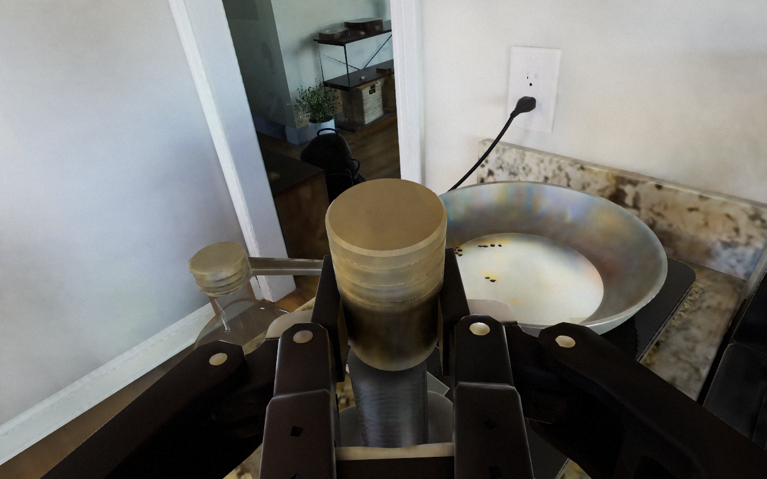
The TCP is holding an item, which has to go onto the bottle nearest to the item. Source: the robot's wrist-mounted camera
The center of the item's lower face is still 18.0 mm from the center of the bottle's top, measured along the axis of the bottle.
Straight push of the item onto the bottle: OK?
Not yet. Tilt the item's top 7.9° to the far side, pivoting on its bottom. Shift the item 3.3 mm left and 5.0 mm to the far side. Then slide it straight on.
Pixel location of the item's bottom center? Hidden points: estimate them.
(393,330)
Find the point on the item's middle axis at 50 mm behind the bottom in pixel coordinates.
(385,214)
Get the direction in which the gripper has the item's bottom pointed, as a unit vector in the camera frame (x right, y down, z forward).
[0.05, 0.74, 0.67]
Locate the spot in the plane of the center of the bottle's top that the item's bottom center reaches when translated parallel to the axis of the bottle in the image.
(396,366)
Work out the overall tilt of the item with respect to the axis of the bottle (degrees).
7.9°
